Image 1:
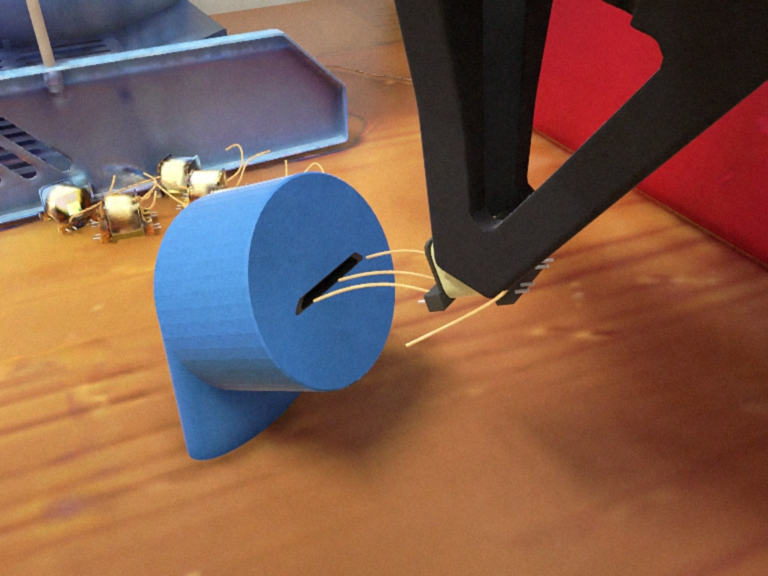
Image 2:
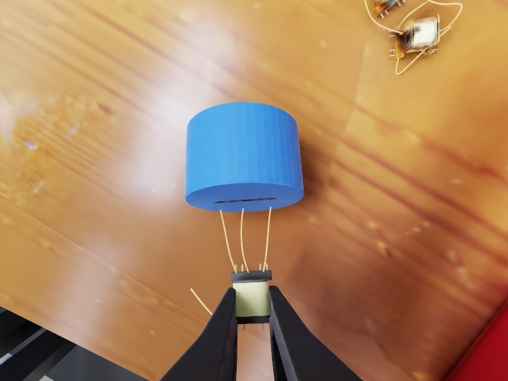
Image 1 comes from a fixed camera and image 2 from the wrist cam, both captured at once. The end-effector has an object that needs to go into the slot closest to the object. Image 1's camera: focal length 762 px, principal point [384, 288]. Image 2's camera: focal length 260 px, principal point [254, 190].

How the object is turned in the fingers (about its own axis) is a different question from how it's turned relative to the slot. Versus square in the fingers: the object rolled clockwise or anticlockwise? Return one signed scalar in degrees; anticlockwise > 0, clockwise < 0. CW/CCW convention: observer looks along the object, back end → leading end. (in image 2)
6
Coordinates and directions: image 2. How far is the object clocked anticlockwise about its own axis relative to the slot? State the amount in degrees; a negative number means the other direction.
-2
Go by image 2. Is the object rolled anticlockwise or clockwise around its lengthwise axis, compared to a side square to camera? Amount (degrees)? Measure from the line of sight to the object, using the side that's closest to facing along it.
6° anticlockwise
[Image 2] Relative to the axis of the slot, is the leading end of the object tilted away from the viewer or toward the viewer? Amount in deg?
1° away
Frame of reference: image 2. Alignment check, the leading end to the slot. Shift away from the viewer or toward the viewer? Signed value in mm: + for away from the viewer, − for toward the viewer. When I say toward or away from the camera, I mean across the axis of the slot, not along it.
0.3
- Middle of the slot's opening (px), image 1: [329, 280]
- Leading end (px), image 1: [341, 278]
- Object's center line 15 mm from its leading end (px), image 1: [392, 270]
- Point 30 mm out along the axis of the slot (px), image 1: [435, 269]
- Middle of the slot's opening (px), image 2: [244, 200]
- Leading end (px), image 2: [245, 208]
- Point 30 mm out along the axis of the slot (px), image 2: [247, 271]
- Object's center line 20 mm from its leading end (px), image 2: [247, 255]
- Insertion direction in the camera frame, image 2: [-0.04, -0.96, 0.28]
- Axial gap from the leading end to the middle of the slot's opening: 3.6 mm
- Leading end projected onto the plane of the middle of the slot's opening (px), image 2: [245, 200]
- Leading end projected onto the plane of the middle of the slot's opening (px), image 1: [329, 279]
